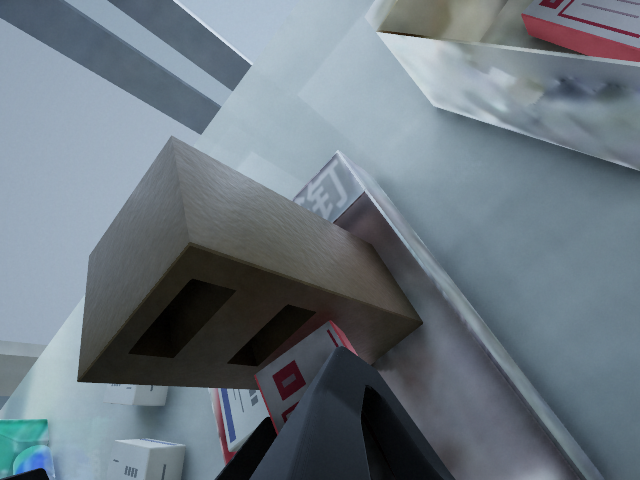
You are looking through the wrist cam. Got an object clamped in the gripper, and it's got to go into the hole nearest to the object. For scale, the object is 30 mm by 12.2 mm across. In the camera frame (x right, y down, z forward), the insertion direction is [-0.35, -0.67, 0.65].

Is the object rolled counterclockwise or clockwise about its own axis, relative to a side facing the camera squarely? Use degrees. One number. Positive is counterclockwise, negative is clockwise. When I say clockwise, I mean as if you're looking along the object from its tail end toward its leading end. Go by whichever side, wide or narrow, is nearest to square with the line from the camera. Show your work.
Across its leading end, its midline runs from (263, 379) to (336, 325)
Square to the camera, that would run from (258, 375) to (339, 329)
So it's rolled about 15° counterclockwise
Answer: 15
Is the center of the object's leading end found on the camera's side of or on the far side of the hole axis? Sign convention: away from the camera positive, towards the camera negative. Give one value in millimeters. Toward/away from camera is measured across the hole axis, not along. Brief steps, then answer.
Leading end at (299, 352), hole at (271, 337)
Gap along the axis ≈ 4.2 mm
Pushed straight in, it lands at (295, 341)
Its miss has a component of 12.0 px away from the camera
Scale that way ≈ 1.52 px/mm
Offset = 12.0 / 1.52 = 7.9 mm
Answer: 7.9
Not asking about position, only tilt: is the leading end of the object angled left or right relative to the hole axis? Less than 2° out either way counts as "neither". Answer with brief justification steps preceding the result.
Leading end at (299, 352)
10 mm back along its center line: (313, 378)
If it were straight, that would be at (310, 380)
The difference has a component of 3.6 px right
At about 3.26 px/mm, that's 3.6 / 3.26 = 1.1 mm
Its tail end leans asin(1.1 / 10) = 6° that way, so its leading end points left
Answer: Left
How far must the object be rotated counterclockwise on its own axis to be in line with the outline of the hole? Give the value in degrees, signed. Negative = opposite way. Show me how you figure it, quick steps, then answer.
Across its leading end, its midline runs from (263, 379) to (336, 325)
Matched to the hole, that would run from (272, 380) to (328, 321)
So it's rolled about 20° clockwise
Answer: 20
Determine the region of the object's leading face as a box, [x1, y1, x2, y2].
[253, 319, 342, 382]
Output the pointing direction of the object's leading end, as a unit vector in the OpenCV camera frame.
[-0.45, -0.63, 0.63]
